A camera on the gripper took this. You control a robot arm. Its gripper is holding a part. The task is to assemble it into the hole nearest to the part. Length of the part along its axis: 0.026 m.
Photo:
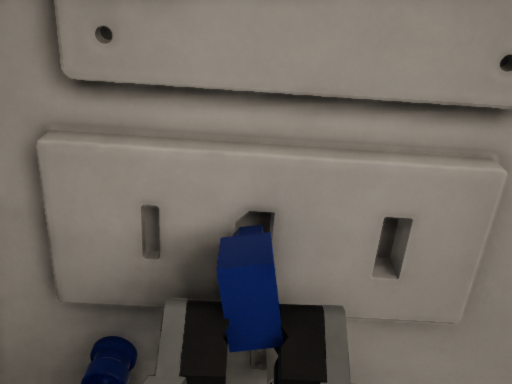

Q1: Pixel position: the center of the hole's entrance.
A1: x=252, y=242
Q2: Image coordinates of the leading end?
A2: x=250, y=254
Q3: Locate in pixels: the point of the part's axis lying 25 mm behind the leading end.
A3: x=251, y=305
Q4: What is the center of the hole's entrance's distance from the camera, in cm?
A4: 13.8 cm
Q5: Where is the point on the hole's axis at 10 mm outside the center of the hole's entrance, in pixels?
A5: x=252, y=263
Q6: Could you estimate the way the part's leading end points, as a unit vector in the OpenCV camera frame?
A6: [-0.01, -0.33, 0.94]
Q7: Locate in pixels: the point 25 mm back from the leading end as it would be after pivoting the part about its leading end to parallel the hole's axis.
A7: x=249, y=318
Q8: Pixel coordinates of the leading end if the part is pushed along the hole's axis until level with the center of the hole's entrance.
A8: x=250, y=249
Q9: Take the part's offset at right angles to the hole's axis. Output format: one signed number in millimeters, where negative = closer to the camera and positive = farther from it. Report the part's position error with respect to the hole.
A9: 2.2
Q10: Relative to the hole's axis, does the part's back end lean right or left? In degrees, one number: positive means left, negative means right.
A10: -1
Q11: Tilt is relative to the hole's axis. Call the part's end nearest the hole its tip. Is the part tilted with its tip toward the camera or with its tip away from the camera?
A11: It's tilted 8° with its tip away from the camera.
